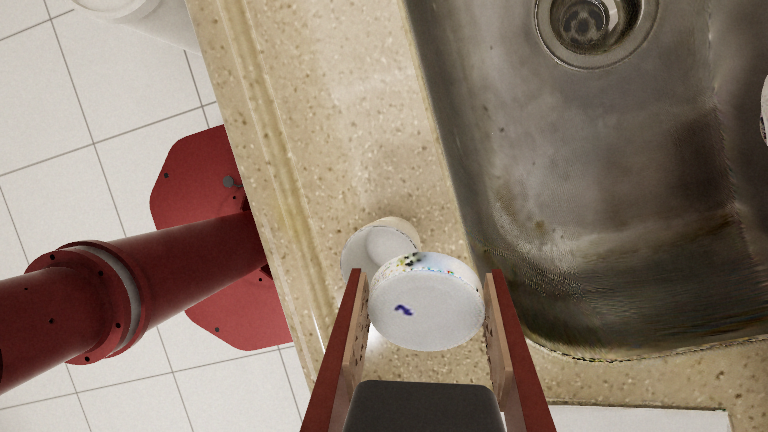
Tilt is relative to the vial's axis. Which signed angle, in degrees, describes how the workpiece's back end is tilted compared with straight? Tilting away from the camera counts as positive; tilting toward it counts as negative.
+24°

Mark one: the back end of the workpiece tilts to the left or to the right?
right

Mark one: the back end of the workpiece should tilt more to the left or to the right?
left

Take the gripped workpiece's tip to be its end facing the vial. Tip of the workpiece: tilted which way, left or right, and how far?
8° to the left

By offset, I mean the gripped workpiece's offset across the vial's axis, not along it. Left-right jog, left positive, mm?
21.6 mm

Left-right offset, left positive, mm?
-21.6 mm

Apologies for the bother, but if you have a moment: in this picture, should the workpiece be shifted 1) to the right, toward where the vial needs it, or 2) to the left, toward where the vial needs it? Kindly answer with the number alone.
2
